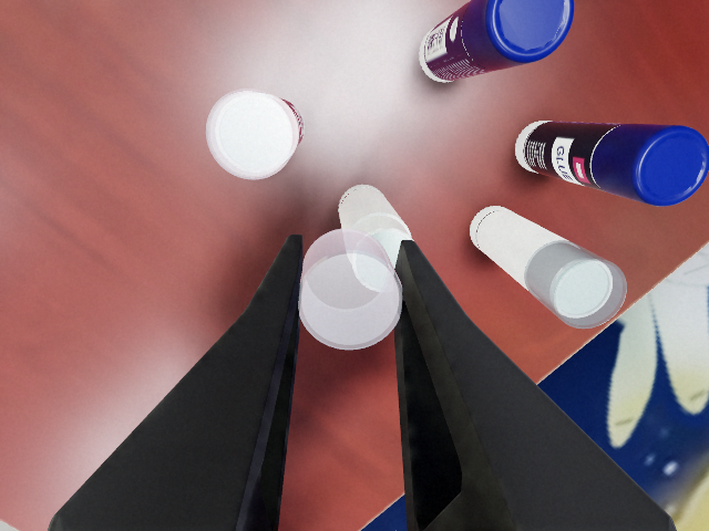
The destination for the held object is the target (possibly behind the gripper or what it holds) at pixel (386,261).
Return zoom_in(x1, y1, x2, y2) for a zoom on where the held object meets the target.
zoom_in(210, 130, 490, 410)
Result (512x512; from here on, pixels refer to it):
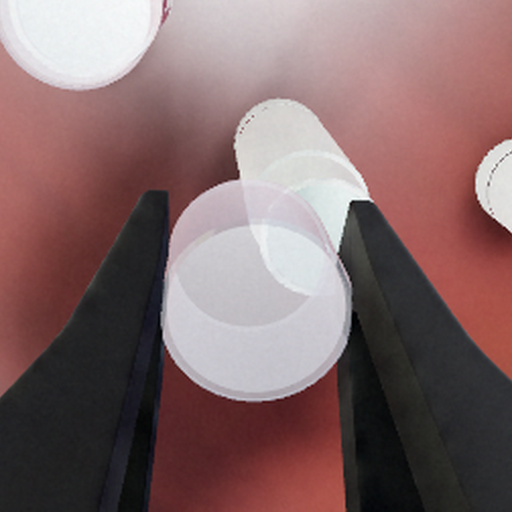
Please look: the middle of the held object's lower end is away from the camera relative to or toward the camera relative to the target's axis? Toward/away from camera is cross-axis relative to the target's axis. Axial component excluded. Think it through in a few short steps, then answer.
Leading end at [249, 257], target at [322, 238]
Gap along the axis ≈ 19.6 mm
Pushed straight on, it lands at [243, 222]
Its miss has a component of 39.2 px toward the camera
Scale that way ≈ 5.33 px/mm
Offset = 39.2 / 5.33 = 7.4 mm
Answer: Toward
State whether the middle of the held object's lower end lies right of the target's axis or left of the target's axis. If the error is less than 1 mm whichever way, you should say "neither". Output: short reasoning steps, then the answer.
Leading end at [249, 257], target at [322, 238]
Gap along the axis ≈ 19.6 mm
Pushed straight on, it lands at [243, 222]
Its miss has a component of 69.9 px left
Scale that way ≈ 5.62 px/mm
Offset = 69.9 / 5.62 = 12.4 mm
Answer: Left
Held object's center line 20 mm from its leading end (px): [255, 301]
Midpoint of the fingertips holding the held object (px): [256, 223]
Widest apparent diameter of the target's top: 125 px
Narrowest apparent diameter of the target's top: 117 px
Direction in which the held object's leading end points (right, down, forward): [-0.06, -0.28, 0.96]
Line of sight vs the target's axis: 19 degrees
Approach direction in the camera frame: [-0.07, -0.31, 0.95]
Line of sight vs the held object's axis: 17 degrees
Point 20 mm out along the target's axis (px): [338, 277]
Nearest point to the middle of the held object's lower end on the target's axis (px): [338, 276]
